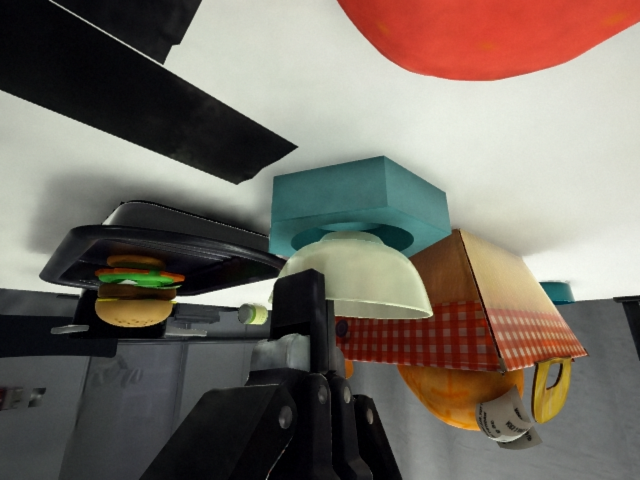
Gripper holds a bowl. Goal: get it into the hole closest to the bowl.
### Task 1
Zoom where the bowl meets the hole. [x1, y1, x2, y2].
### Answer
[210, 60, 540, 390]
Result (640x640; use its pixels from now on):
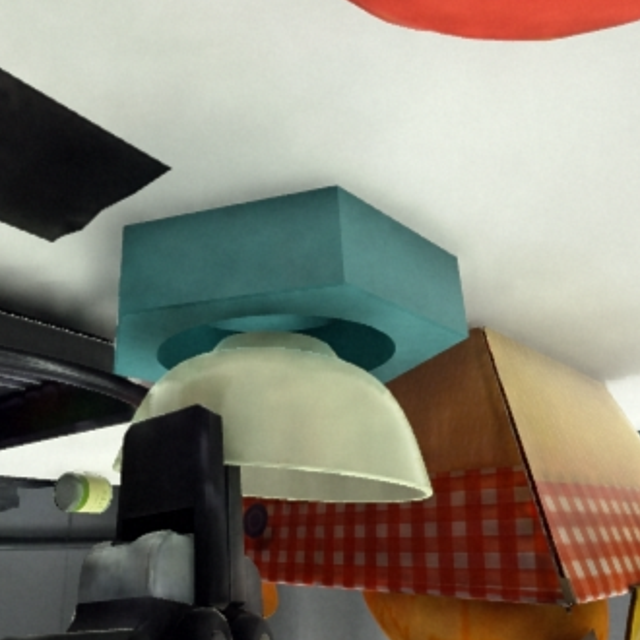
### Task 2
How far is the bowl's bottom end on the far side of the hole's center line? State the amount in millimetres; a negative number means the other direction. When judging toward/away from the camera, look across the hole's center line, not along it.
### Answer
-21.4
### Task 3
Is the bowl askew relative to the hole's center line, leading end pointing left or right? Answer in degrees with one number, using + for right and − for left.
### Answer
5
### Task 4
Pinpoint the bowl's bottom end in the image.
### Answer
x=274, y=350
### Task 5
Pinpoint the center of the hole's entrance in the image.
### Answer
x=273, y=358
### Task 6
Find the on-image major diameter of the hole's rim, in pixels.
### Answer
239 px
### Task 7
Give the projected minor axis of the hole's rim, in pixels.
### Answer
72 px
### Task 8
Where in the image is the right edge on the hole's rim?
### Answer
x=393, y=354
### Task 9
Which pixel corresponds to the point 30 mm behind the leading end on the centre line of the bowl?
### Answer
x=269, y=456
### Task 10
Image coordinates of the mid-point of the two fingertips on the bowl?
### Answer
x=181, y=424
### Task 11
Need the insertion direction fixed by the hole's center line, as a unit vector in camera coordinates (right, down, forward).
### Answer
[0.00, -0.95, 0.32]
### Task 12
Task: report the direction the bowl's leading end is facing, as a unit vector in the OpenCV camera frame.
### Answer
[0.09, -0.95, 0.31]
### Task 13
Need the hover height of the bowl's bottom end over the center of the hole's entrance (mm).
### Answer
4.4 mm
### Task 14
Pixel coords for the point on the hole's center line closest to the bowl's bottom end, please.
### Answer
x=274, y=371
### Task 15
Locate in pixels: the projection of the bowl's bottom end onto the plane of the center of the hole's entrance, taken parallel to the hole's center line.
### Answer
x=274, y=335
